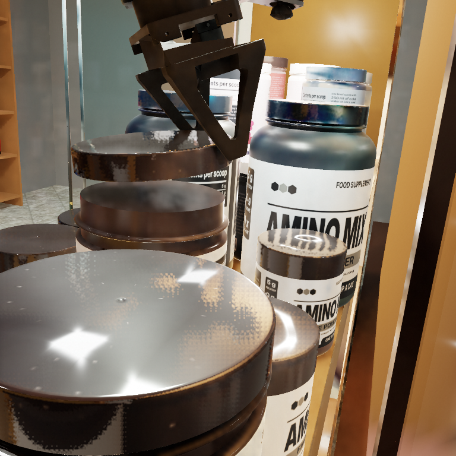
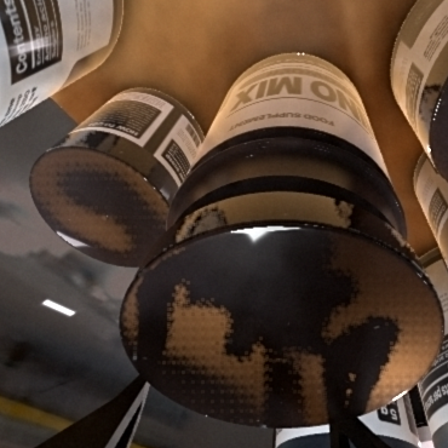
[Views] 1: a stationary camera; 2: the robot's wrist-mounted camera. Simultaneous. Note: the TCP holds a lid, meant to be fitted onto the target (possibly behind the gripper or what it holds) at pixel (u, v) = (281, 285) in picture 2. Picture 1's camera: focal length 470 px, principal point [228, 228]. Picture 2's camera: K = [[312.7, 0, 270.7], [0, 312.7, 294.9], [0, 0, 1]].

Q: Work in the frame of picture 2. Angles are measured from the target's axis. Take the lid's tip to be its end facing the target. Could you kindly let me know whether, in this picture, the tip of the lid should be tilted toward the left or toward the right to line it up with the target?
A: The tip should be tilted toward the right.
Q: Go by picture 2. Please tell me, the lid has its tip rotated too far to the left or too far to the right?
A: Too far to the left.
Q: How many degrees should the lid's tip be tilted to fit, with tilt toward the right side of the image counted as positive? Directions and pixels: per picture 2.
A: 2°
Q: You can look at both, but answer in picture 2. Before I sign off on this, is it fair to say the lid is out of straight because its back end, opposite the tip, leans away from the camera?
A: No
